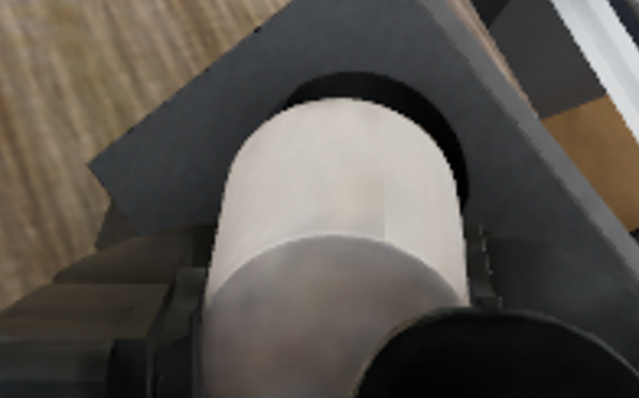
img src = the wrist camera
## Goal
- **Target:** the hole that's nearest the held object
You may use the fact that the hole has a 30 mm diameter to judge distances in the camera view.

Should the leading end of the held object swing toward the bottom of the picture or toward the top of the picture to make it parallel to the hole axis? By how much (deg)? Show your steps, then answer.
Leading end at x=340, y=202
30 mm back along its center line: x=337, y=355
If it were straight, that would be at x=293, y=277
The difference has a component of 79.8 px toward the bottom of the picture
At about 9.82 px/mm, that's 79.8 / 9.82 = 8.1 mm
Its tail end leans asin(8.1 / 30) = 16° that way, so its leading end points toward the top of the picture
So: 16° down
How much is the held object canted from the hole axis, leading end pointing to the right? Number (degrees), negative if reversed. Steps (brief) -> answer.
Leading end at x=340, y=202
30 mm back along its center line: x=337, y=355
If it were straight, that would be at x=293, y=277
The difference has a component of 41.5 px to the right
At about 9.73 px/mm, that's 41.5 / 9.73 = 4.3 mm
Its tail end leans asin(4.3 / 30) = 8° that way, so its leading end points to the left
So: -8
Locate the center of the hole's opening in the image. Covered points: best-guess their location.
x=356, y=182
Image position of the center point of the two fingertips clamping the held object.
x=342, y=318
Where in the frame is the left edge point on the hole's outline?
x=248, y=176
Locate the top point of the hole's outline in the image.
x=356, y=71
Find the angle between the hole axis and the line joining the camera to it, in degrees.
16
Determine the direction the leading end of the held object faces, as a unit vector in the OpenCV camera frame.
[0.06, -0.28, 0.96]
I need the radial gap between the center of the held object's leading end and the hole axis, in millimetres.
0.6
